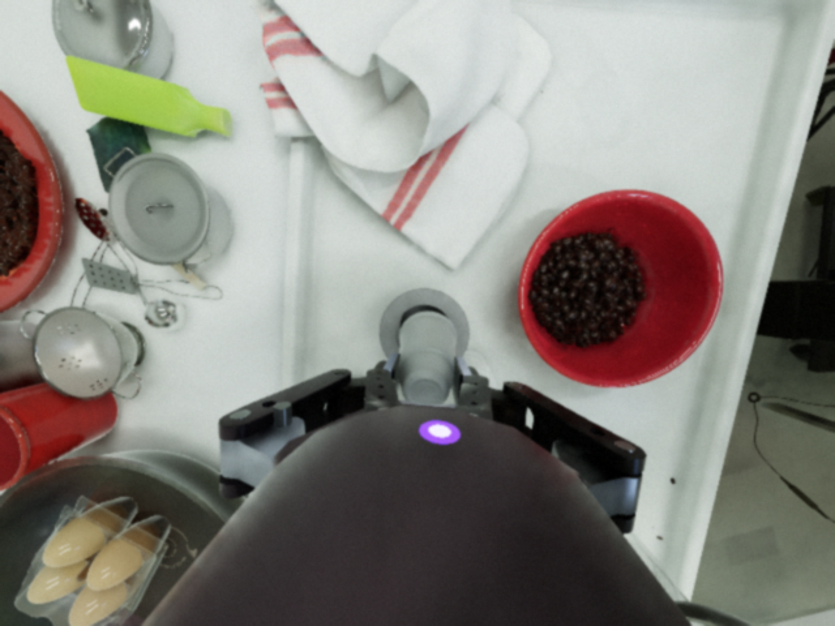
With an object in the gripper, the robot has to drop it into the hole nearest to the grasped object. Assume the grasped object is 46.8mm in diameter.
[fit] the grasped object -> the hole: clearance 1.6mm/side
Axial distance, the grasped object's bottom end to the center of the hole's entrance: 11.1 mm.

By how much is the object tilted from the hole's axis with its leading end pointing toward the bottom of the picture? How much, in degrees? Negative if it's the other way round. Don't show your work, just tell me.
-15

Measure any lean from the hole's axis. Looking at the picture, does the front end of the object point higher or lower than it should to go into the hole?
higher

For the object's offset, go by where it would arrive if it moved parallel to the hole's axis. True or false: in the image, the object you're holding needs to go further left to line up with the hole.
True

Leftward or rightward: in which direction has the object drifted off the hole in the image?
Rightward

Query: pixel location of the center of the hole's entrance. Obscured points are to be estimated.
x=423, y=333

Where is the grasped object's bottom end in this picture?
x=427, y=337

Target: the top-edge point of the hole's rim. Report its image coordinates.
x=424, y=304

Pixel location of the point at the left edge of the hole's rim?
x=395, y=333

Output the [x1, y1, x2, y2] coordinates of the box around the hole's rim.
[395, 304, 453, 362]

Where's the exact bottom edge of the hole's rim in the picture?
x=423, y=362

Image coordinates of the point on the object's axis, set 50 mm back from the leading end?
x=426, y=372

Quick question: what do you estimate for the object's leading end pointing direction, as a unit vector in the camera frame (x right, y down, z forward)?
[0.06, -0.36, 0.93]

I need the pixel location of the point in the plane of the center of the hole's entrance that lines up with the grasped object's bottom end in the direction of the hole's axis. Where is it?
x=427, y=334
